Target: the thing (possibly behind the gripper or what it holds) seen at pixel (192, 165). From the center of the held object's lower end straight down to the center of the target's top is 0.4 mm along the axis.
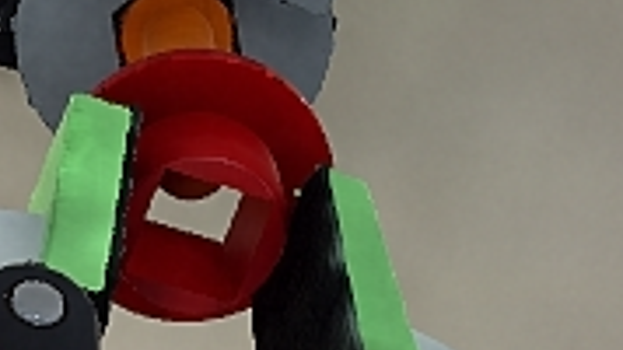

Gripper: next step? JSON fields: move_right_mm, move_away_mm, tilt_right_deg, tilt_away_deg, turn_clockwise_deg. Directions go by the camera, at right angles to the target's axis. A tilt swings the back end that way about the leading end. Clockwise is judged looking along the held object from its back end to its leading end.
{"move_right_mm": 0.2, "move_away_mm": -2.1, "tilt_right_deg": 0, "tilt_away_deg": 0, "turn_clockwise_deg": 0}
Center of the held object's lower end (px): (192,180)
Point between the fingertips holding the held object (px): (201,193)
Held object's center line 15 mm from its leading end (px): (199,233)
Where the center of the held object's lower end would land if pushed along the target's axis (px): (192,179)
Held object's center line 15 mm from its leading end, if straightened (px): (198,233)
